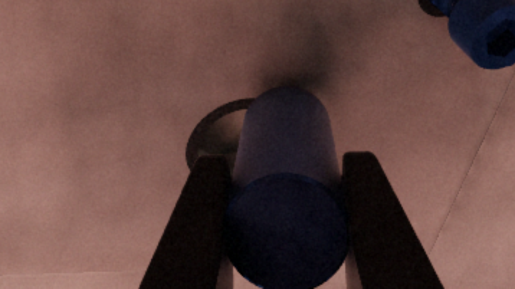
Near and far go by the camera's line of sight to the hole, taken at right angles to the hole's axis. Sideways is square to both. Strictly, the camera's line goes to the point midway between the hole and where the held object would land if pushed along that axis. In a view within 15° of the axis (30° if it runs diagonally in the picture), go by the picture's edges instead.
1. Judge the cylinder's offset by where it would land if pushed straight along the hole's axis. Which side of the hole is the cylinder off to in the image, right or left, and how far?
Right, 9.1 mm

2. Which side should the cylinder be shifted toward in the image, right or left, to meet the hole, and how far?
Left, 9.1 mm

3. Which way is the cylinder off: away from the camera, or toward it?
toward

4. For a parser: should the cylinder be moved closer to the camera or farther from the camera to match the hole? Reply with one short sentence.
It should be moved farther from the camera.

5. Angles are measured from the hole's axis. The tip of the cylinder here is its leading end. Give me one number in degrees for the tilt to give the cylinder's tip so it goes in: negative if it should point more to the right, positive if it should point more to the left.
+8.7°

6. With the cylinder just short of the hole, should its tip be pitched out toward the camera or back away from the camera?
Out toward the camera
